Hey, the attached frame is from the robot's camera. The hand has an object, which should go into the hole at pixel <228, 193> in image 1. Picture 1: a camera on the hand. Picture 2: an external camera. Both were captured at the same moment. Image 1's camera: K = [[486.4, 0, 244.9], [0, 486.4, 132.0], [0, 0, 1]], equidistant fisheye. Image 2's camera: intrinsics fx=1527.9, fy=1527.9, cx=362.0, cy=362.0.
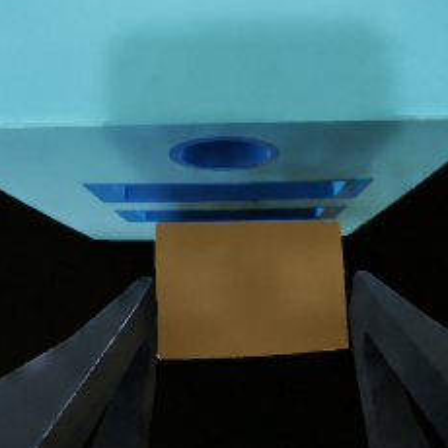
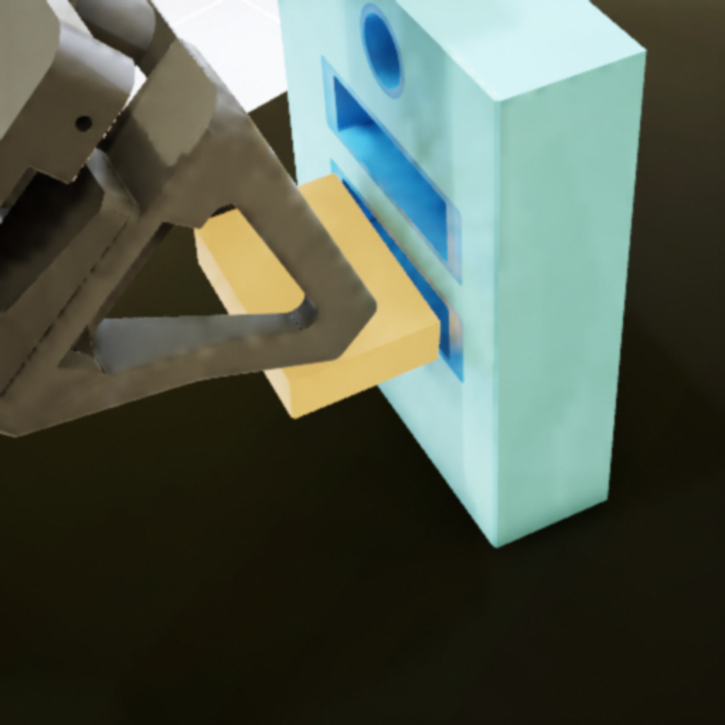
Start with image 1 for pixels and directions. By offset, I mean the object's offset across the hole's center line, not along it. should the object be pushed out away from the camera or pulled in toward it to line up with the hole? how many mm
pulled in toward the camera, 21.7 mm
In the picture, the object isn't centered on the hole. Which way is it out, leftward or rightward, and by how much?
Rightward, 4.4 mm
